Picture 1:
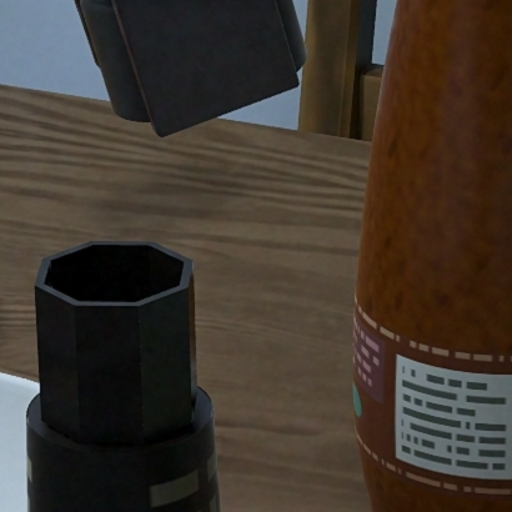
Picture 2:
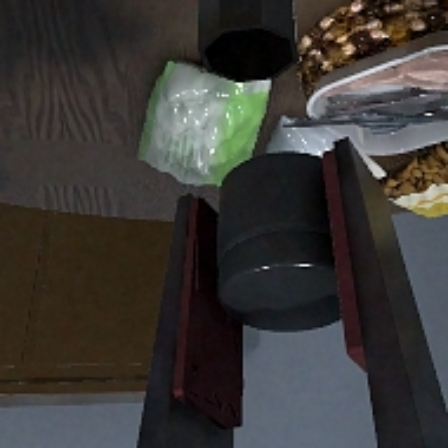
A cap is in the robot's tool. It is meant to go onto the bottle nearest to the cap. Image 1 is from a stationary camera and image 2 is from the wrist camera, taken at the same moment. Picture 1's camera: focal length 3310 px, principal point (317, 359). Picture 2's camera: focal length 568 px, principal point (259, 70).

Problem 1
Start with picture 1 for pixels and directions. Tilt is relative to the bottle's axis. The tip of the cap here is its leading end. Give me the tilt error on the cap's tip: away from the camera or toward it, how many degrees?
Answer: Toward the camera, 2.8°

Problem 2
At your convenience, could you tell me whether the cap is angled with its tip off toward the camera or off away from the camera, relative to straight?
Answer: Toward
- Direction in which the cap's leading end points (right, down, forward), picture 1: [0.26, 0.88, 0.40]
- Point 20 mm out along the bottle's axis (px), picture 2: (252, 127)
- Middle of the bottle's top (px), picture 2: (249, 55)
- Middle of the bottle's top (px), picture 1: (114, 272)

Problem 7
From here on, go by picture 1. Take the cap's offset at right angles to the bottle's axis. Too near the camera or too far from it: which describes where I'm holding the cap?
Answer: Too far from it.

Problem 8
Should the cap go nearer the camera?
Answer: Yes
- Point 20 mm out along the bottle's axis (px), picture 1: (110, 154)
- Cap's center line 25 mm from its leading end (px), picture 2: (290, 293)
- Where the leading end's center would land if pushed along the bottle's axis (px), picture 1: (213, 260)
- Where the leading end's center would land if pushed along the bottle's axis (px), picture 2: (277, 84)
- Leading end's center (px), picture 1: (209, 79)
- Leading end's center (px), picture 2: (284, 193)

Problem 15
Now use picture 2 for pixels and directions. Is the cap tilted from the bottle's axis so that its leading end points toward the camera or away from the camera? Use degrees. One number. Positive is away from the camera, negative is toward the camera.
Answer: 14.9

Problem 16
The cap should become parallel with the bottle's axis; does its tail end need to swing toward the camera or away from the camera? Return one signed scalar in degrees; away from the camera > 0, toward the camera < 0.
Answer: 14.9
